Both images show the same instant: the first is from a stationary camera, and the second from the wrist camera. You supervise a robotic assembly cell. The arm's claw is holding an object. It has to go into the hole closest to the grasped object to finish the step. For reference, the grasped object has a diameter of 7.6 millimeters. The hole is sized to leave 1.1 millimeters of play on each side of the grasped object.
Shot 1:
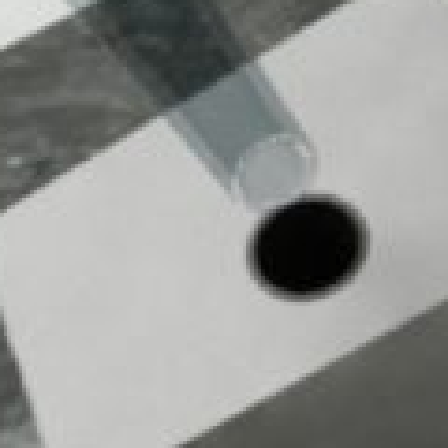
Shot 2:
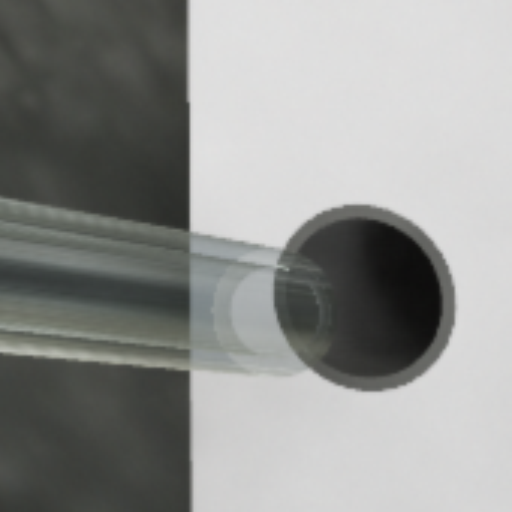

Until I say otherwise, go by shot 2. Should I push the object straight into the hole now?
Not yet. Tilt the object's rear end 6° toward the bottom of the picture and 3° away from the viewer, pivoting on its leading end. Then guide it straight in.
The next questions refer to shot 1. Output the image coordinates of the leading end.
(274, 174)
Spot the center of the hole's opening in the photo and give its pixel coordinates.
(305, 245)
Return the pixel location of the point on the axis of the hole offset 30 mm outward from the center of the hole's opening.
(198, 34)
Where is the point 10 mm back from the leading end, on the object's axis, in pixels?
(223, 106)
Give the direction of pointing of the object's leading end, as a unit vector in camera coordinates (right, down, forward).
[0.50, 0.44, 0.75]
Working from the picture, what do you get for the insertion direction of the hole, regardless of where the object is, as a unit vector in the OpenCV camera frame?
[0.40, 0.47, 0.79]
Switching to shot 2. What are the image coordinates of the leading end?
(275, 312)
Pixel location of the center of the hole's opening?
(362, 297)
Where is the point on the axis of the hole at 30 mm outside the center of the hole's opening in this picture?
(131, 322)
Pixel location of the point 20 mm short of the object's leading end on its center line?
(124, 291)
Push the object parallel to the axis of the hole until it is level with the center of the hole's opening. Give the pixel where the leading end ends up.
(362, 302)
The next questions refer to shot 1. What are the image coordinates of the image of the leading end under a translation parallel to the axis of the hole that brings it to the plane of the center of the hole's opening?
(309, 244)
